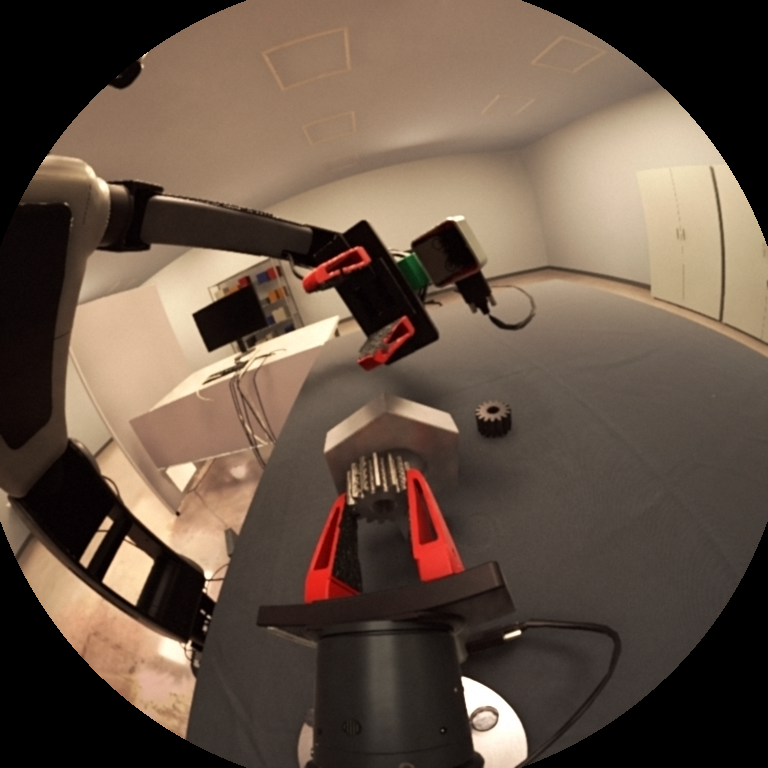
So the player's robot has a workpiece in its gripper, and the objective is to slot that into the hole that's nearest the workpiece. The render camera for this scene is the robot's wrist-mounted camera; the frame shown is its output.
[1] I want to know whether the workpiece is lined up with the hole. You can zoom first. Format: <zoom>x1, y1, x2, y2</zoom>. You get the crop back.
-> <zoom>300, 360, 480, 540</zoom>
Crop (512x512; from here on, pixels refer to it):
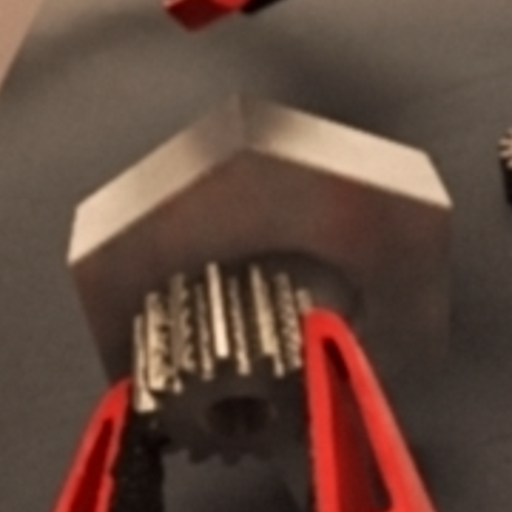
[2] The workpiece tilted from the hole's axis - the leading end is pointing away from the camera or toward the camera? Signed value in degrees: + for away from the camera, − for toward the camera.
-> -7
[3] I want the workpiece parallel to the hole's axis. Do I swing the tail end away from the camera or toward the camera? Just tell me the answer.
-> toward
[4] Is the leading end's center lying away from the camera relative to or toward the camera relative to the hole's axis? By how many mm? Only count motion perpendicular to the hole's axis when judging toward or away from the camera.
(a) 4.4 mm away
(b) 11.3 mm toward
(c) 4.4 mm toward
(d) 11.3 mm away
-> c
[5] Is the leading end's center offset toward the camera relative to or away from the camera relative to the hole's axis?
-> toward
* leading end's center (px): [225, 325]
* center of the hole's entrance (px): [273, 321]
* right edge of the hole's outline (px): [366, 309]
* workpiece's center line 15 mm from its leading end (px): [232, 377]
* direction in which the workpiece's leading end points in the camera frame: [-0.10, -0.52, 0.85]
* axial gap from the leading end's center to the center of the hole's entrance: 4.1 mm
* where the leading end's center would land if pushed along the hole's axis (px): [224, 313]
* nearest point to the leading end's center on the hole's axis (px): [274, 333]
